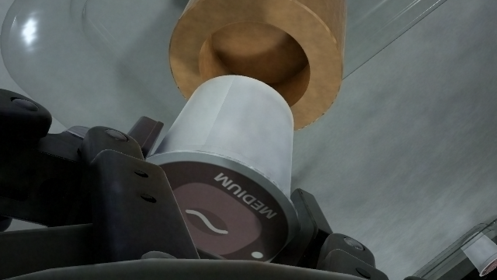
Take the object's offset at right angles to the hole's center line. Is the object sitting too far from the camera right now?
Yes

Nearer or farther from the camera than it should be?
farther

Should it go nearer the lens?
Yes
